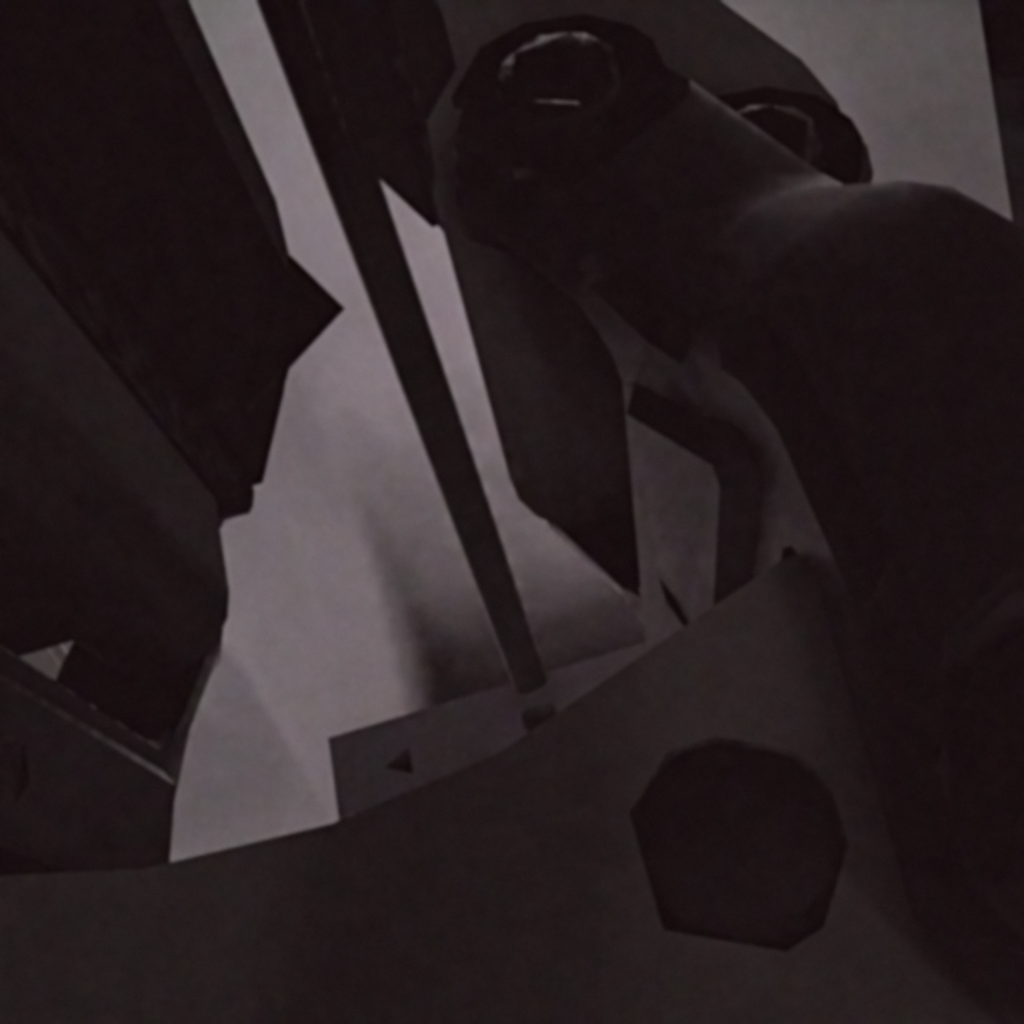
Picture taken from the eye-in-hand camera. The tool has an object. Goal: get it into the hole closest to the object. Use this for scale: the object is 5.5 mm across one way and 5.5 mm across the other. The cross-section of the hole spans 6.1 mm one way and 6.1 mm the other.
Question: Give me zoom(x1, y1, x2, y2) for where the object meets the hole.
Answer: zoom(420, 580, 630, 790)
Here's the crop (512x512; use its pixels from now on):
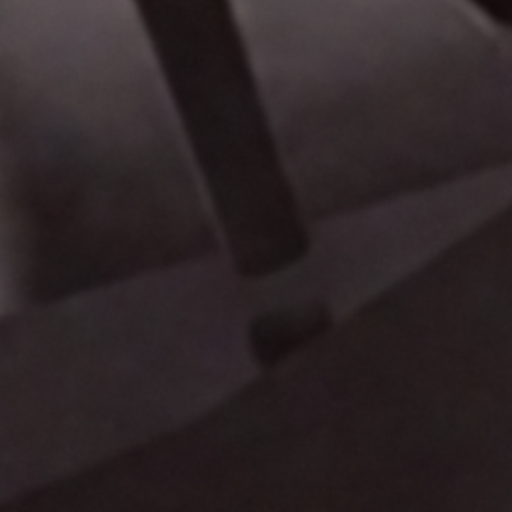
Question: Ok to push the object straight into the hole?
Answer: Not yet. Twist the object 6 degrees clockwise, as seen from its rear end. Then guide it straight in.
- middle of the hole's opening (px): (294, 343)
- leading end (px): (268, 247)
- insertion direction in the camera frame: [0.19, 0.62, 0.76]
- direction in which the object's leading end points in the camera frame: [0.19, 0.61, 0.77]
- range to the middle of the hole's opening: 19.1 cm
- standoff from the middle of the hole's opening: 13.3 mm
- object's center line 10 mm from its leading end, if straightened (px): (240, 168)
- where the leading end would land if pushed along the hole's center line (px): (300, 341)
